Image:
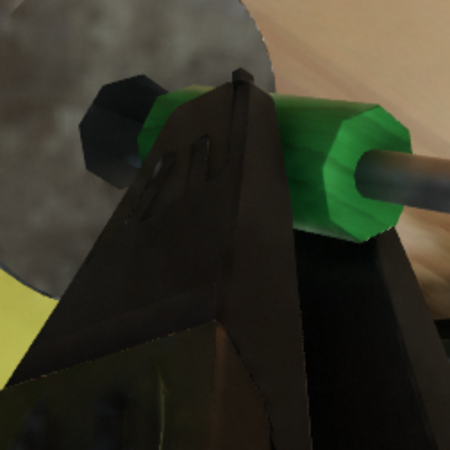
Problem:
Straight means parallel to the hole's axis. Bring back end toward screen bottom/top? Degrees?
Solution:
Toward screen bottom, 7°
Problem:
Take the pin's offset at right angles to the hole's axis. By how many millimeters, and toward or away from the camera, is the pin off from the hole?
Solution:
3.9 mm toward the camera.
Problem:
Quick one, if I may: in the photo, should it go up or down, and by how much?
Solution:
Down, 1.1 mm
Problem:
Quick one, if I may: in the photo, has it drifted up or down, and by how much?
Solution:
Up, 1.1 mm
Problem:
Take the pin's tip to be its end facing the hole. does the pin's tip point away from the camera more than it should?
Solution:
no
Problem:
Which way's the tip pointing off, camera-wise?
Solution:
Toward the camera.
